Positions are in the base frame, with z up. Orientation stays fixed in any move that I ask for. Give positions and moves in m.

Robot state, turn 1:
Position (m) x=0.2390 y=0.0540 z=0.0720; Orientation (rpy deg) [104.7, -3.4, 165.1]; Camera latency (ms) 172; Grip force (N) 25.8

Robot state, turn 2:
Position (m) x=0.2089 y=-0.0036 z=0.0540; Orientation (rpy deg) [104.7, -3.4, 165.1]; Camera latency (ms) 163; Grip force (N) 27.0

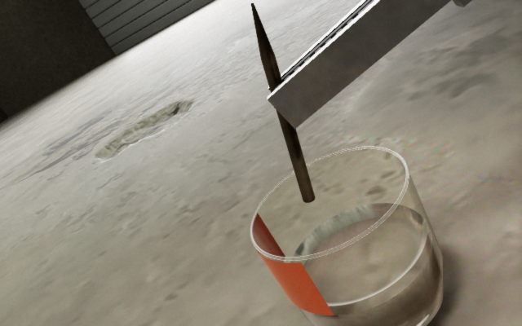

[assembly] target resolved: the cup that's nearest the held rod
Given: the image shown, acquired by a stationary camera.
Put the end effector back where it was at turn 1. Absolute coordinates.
x=0.2390 y=0.0540 z=0.0720
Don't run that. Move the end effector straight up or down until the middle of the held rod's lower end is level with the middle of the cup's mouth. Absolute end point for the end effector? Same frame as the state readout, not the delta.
x=0.2089 y=-0.0036 z=0.0526
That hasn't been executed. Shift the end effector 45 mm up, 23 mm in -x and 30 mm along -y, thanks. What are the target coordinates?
x=0.1859 y=-0.0336 z=0.0990
